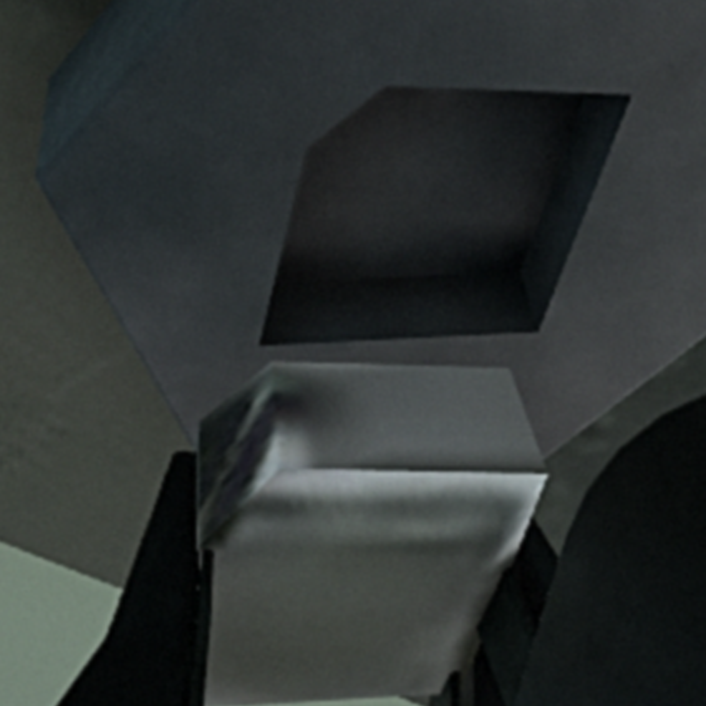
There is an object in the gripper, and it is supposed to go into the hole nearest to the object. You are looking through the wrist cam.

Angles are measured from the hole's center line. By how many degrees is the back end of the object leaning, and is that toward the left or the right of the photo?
2°, toward the right.

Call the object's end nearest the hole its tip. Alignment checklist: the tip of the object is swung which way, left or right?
left

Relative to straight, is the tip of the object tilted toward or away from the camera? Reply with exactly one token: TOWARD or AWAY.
AWAY

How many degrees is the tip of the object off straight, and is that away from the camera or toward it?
11°, away from the camera

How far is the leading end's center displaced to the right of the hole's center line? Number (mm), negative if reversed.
-17.3

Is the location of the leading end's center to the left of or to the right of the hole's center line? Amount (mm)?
left, 17.3 mm

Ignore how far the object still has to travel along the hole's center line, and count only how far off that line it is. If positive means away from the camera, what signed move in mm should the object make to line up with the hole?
-13.6 mm

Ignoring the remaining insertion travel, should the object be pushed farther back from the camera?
No.
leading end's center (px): [327, 497]
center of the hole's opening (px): [432, 228]
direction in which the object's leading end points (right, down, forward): [-0.06, -0.53, 0.84]
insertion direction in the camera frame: [-0.06, -0.68, 0.73]
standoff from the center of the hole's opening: 29.0 mm
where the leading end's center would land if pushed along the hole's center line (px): [310, 334]
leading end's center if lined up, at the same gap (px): [469, 387]
